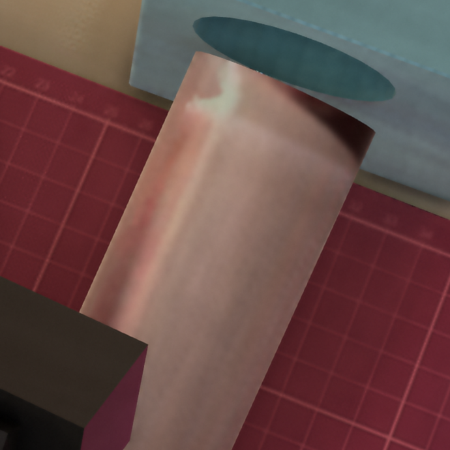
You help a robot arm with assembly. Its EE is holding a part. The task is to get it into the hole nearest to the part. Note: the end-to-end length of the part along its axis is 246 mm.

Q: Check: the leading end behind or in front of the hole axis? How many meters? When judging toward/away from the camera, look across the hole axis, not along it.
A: 0.0005 m in front
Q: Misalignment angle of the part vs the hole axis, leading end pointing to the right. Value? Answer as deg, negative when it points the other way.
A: 4.5
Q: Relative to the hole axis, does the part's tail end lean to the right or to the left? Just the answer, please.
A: Left
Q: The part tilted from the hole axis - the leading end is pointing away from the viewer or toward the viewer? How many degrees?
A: 9.2° toward
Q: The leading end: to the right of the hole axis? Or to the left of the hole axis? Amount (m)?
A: 0.0006 m right
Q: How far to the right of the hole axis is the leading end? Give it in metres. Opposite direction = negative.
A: 0.0006
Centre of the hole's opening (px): (294, 60)
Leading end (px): (285, 92)
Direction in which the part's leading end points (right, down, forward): [0.40, -0.91, 0.09]
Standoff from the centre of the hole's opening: 0.0078 m
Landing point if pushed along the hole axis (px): (296, 60)
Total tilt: 10.2°
